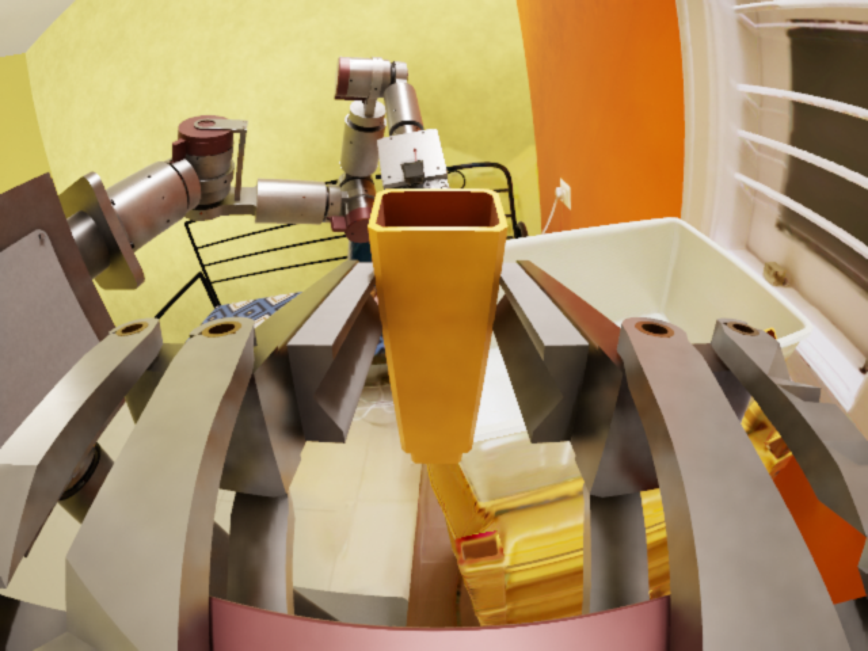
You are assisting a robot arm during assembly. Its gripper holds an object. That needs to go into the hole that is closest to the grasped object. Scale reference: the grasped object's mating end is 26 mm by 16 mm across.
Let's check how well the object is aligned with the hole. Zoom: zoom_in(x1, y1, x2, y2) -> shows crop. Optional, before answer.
zoom_in(210, 220, 610, 620)
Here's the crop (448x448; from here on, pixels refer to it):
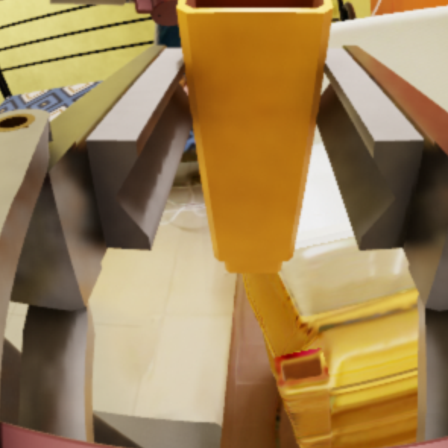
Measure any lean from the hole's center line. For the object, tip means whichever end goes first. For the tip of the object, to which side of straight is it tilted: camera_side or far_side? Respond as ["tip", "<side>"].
["tip", "far_side"]
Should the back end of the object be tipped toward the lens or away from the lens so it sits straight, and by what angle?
Away from the lens, 15°
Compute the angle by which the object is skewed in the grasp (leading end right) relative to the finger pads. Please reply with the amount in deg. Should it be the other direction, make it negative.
0
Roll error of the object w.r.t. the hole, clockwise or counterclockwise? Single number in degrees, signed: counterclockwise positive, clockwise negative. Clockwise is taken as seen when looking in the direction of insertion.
-6
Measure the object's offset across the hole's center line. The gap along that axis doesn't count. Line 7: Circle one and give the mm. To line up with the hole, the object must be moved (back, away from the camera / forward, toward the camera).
Forward, toward the camera, 7.2 mm
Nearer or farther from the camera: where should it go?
nearer
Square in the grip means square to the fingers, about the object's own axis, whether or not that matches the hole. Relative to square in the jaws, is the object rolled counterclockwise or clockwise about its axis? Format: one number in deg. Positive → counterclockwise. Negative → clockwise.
0
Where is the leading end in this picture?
(253, 257)
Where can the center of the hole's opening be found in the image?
(301, 367)
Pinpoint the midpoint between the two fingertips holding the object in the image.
(254, 81)
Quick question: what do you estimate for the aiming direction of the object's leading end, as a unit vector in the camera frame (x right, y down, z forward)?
[0.00, 0.68, 0.73]
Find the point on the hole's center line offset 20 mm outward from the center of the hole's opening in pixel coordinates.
(299, 356)
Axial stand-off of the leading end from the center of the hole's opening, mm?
Hard to tell from this far: roughly 110 to 143 mm. A closer look would settle it.
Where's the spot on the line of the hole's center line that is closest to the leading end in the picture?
(282, 263)
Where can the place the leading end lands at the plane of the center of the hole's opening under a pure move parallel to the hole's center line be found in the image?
(281, 363)
